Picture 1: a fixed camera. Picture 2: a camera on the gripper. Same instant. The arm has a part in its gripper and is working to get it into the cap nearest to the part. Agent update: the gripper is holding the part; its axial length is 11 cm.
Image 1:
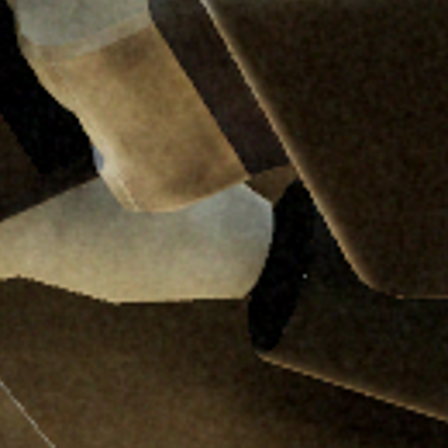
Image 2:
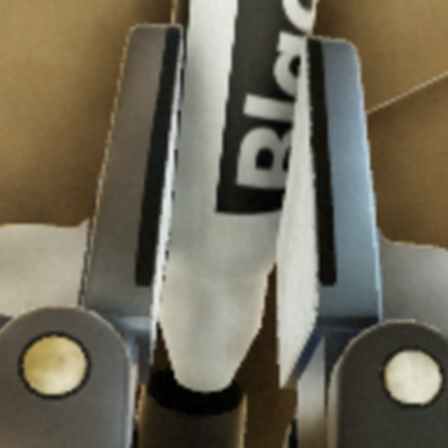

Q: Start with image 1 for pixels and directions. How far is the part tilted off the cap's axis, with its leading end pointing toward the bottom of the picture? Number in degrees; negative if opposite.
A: 3
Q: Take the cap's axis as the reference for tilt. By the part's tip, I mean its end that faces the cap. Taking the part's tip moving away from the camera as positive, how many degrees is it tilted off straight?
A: 4°
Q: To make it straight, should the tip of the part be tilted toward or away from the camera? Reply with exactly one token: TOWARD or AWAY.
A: TOWARD
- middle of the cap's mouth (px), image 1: (283, 266)
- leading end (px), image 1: (252, 248)
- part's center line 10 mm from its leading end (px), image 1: (137, 215)
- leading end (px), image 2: (202, 376)
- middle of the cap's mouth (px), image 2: (194, 391)
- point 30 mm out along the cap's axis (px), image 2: (220, 197)
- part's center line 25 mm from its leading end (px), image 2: (220, 218)
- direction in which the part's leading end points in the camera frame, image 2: [-0.10, 0.97, 0.22]
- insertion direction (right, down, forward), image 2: [-0.12, 0.98, 0.15]
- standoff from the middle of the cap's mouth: 2.7 mm
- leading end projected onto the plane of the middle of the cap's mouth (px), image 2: (200, 392)
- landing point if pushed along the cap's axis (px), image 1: (284, 256)
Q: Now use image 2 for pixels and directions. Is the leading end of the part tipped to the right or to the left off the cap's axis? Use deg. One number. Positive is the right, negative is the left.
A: 1
